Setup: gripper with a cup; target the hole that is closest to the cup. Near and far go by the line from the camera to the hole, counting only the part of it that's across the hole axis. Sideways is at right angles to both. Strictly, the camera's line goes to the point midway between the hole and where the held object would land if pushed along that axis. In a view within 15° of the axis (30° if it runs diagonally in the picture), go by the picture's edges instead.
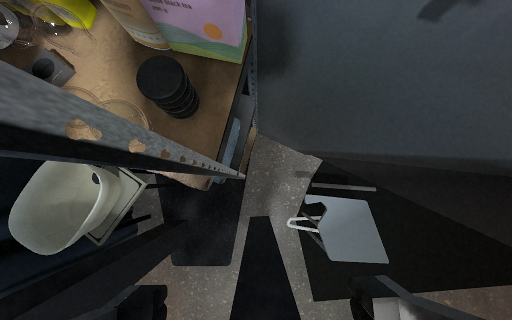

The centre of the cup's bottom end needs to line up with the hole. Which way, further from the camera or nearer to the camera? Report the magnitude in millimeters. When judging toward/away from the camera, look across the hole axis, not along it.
Can't tell exactly from this view: probably between 3.0 mm further and 13.0 mm further. A closer look or another angle would help.
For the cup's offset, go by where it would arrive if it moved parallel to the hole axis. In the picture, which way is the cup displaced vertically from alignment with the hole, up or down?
Up
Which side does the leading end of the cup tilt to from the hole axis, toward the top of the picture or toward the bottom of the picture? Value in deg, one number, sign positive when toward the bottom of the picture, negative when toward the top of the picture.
0
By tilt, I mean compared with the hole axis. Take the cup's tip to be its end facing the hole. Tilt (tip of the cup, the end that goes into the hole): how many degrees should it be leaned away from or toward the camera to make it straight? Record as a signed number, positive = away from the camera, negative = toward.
5°
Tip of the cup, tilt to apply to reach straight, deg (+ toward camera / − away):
-5°
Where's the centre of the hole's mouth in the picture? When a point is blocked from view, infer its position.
(43, 68)
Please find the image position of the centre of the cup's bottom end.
(25, 38)
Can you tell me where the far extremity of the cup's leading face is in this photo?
(16, 34)
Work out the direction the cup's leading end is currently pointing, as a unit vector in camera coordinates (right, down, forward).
[0.08, 0.16, 0.98]
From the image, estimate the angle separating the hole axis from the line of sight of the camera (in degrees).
56°
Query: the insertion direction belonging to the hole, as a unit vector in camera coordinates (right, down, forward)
[0.01, 0.11, 0.99]
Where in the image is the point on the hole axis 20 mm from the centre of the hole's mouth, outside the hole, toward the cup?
(31, 62)
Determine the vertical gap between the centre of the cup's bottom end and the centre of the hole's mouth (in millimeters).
52.2 mm
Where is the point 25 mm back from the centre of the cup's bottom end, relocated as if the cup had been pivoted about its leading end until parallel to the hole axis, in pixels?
(6, 26)
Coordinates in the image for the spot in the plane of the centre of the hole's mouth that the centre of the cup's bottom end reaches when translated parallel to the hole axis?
(57, 57)
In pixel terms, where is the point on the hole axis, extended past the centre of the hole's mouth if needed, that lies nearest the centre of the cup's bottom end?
(9, 50)
